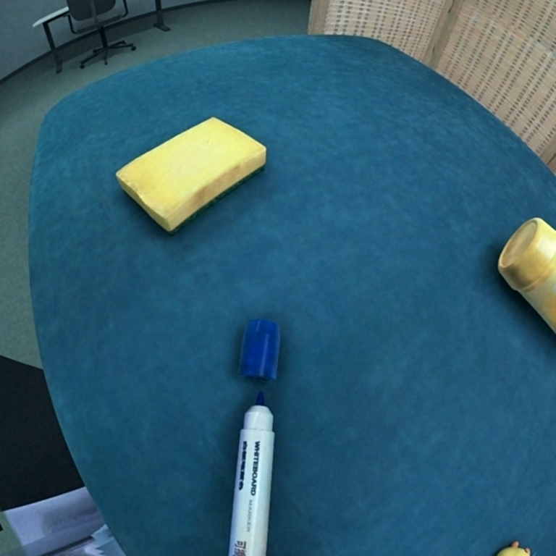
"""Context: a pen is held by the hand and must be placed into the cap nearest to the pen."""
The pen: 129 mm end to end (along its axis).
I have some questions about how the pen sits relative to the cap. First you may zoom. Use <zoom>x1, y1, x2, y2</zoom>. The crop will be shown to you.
<zoom>230, 350, 330, 450</zoom>
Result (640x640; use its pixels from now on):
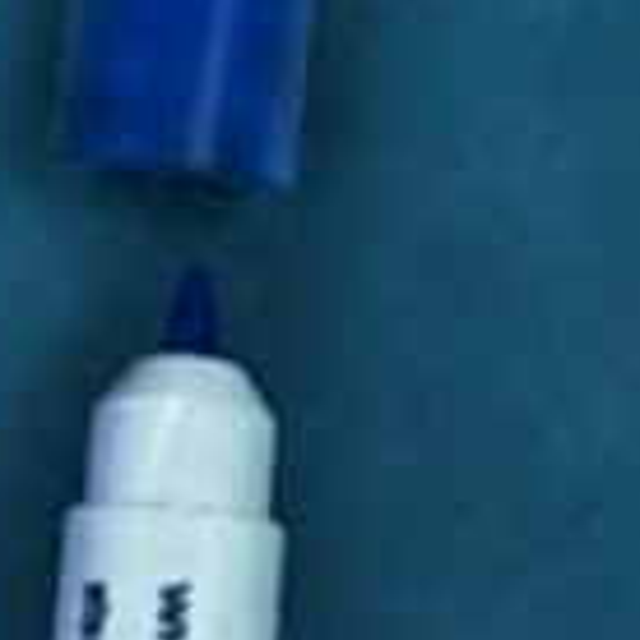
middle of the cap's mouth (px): [170, 180]
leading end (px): [197, 269]
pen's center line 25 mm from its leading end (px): [169, 585]
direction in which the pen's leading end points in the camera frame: [0.06, -0.76, 0.65]
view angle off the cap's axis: 85 degrees
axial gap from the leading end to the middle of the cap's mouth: 7.1 mm
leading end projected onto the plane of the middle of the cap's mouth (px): [208, 180]
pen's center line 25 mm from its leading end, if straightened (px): [161, 583]
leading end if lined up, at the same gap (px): [159, 267]
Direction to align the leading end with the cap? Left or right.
left
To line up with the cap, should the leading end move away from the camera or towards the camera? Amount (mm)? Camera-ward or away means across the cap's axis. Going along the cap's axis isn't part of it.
Hard to tell from this view: somewhere between 1.0 mm away and 20.0 mm away. A closer look or another angle would help.
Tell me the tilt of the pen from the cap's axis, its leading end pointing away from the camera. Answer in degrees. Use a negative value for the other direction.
15
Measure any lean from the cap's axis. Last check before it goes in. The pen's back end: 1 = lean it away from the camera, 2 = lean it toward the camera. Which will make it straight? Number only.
1
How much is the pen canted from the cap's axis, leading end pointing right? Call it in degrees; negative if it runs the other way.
-1
